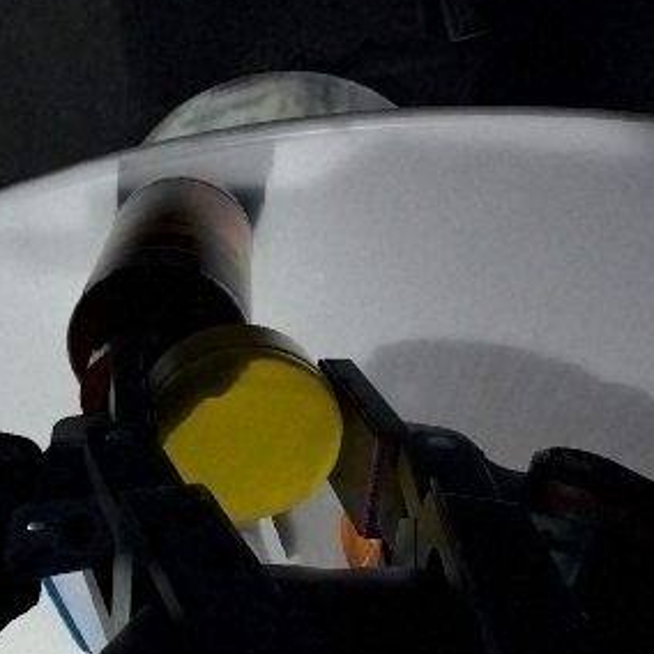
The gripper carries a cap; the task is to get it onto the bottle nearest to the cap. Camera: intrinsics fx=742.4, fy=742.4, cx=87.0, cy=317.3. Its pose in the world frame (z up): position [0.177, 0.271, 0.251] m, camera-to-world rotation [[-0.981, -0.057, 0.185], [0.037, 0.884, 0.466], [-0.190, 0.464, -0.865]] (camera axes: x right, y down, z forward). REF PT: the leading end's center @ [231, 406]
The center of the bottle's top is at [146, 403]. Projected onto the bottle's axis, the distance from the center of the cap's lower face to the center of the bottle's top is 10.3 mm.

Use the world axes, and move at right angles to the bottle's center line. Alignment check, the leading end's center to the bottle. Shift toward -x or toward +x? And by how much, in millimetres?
+x, 19.8 mm
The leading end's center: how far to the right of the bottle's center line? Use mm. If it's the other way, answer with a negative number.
19.1
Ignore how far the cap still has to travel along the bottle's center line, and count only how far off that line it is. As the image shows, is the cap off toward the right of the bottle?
Yes
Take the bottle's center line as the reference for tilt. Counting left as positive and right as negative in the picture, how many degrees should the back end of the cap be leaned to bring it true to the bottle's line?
10.5°
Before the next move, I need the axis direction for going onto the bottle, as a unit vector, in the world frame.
[0.00, 0.00, -1.00]
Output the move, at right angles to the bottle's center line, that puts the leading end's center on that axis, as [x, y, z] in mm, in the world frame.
[19.8, 8.1, 0.0]
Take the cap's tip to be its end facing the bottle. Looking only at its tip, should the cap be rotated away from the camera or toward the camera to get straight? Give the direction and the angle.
Toward the camera, 4.2°
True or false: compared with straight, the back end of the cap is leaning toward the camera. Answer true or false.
true
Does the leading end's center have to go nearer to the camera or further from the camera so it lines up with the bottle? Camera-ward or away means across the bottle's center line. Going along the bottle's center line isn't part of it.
further
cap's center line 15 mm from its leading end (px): [244, 446]
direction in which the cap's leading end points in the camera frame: [0.00, -0.41, 0.91]
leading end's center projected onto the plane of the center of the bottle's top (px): [232, 381]
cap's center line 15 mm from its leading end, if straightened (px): [229, 449]
